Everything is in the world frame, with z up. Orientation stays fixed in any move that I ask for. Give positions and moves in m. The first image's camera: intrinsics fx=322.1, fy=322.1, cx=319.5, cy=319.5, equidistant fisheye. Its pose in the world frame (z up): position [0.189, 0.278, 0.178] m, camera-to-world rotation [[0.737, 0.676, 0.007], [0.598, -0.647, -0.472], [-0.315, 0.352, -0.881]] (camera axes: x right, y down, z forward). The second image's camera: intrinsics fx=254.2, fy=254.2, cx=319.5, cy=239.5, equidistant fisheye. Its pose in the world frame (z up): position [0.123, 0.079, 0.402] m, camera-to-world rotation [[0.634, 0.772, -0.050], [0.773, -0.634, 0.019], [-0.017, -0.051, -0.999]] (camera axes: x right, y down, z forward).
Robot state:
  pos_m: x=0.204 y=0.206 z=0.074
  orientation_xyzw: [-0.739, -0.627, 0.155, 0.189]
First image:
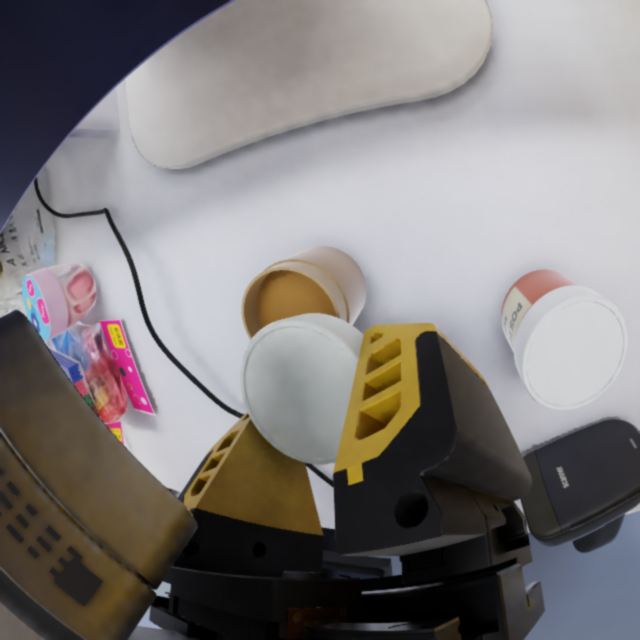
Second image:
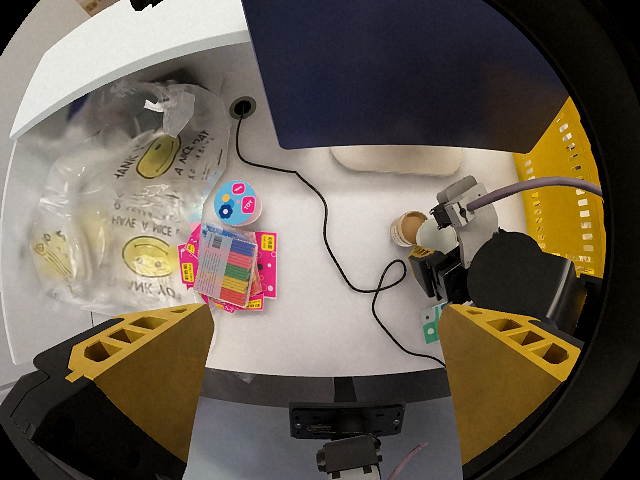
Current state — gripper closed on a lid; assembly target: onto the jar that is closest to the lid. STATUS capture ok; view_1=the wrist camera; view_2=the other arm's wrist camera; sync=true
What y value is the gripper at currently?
0.206
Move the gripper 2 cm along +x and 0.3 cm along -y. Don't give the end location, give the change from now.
x=0.020 y=-0.003 z=0.000
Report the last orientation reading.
[-0.739, -0.627, 0.155, 0.189]
